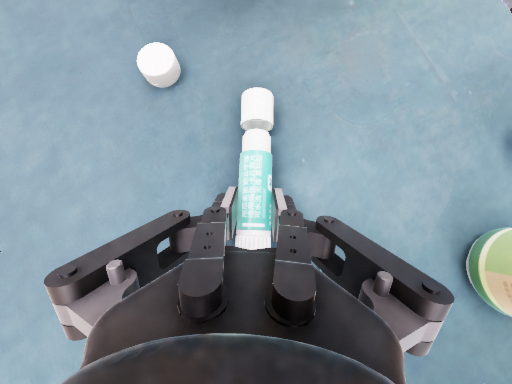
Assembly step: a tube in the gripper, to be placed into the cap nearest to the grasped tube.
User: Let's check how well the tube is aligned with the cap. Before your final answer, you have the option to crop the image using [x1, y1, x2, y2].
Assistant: [200, 70, 340, 210]
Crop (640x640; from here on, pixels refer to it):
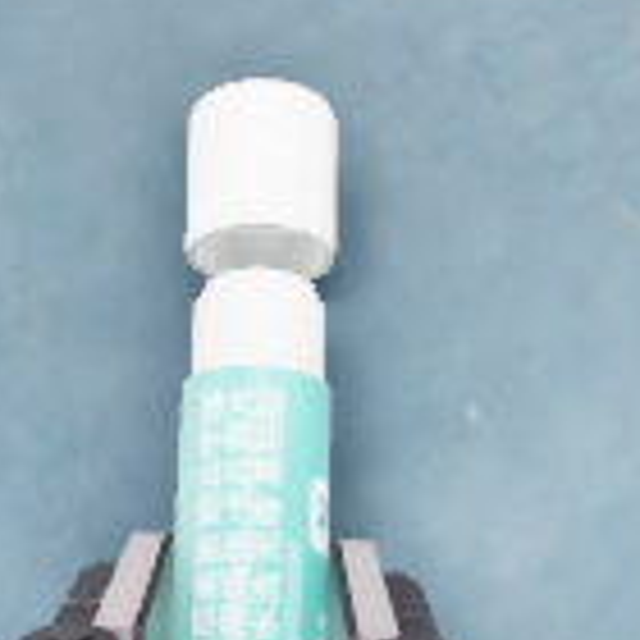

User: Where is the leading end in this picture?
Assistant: [260, 294]

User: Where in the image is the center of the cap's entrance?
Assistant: [260, 258]

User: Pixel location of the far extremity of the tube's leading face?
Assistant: [259, 317]

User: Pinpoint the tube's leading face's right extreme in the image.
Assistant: [316, 295]

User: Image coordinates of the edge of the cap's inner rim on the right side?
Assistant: [324, 260]

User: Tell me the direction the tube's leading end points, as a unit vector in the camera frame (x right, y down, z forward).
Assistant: [0.03, -0.98, 0.18]

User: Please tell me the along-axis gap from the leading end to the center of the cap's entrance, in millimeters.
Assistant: 7.5

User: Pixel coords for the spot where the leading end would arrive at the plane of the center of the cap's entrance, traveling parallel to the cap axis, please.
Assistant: [261, 251]

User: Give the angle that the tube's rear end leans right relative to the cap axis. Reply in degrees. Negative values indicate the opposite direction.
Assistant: -1

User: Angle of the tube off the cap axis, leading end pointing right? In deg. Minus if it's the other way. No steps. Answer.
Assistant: 1
